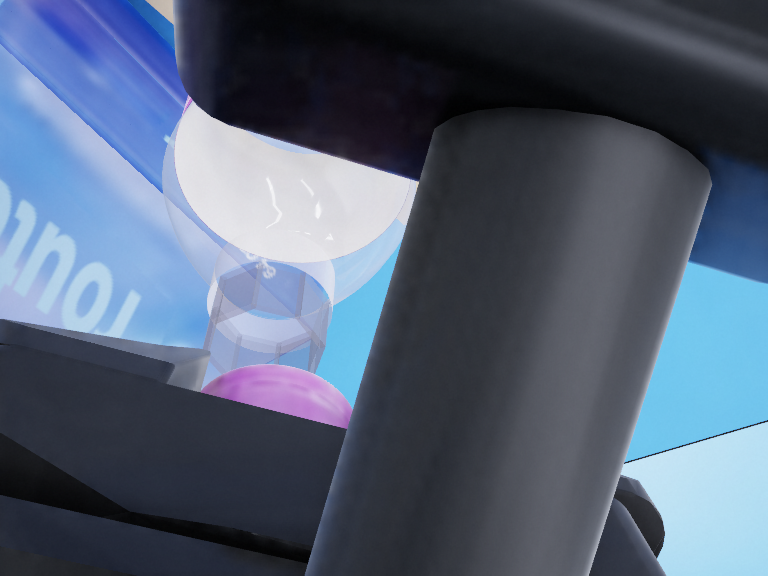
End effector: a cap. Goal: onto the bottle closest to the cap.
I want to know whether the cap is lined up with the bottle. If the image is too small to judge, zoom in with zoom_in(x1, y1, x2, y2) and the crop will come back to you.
zoom_in(150, 190, 440, 480)
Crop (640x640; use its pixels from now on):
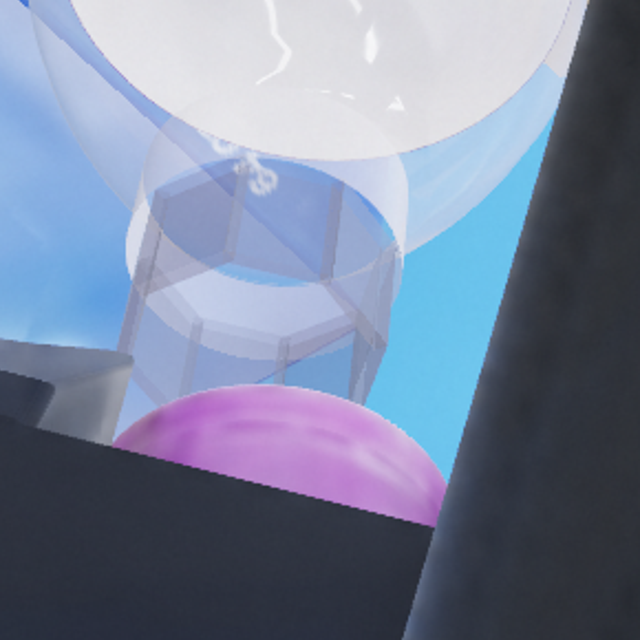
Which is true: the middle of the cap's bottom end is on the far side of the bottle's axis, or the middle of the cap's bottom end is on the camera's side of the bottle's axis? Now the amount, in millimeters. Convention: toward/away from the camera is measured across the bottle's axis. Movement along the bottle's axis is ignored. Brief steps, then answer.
Leading end at (273,520), bottle at (250,352)
Gap along the axis ≈ 20.7 mm
Pushed straight on, it lands at (297,341)
Its miss has a component of 17.1 px towards the camera
Scale that way ≈ 7.82 px/mm
Offset = 17.1 / 7.82 = 2.2 mm
Answer: camera's side, 2.2 mm
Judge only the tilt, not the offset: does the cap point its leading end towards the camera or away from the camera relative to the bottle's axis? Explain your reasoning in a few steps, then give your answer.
Leading end at (273,520)
10 mm back along its center line: (260,612)
If it were straight, that would be at (259,619)
The difference has a component of 6.7 px towards the camera
At about 7.89 px/mm, that's 6.7 / 7.89 = 0.8 mm
Its tail end leans asin(0.8 / 10) = 5° that way, so its leading end points away from the camera
Answer: away
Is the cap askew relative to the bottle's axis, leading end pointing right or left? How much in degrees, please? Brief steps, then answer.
Leading end at (273,520)
10 mm back along its center line: (260,612)
If it were straight, that would be at (259,619)
The difference has a component of 0.0 px left
At about 12.86 px/mm, that's 0.0 / 12.86 = 0.0 mm
Its tail end leans asin(0.0 / 10) = 0° that way
Answer: 0°
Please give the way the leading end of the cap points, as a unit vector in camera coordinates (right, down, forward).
[0.00, -0.60, 0.80]
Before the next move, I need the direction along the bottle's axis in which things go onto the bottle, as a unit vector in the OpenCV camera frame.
[0.01, -0.66, 0.75]
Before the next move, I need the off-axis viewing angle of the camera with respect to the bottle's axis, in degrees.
46°
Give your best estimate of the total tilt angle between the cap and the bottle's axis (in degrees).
5°
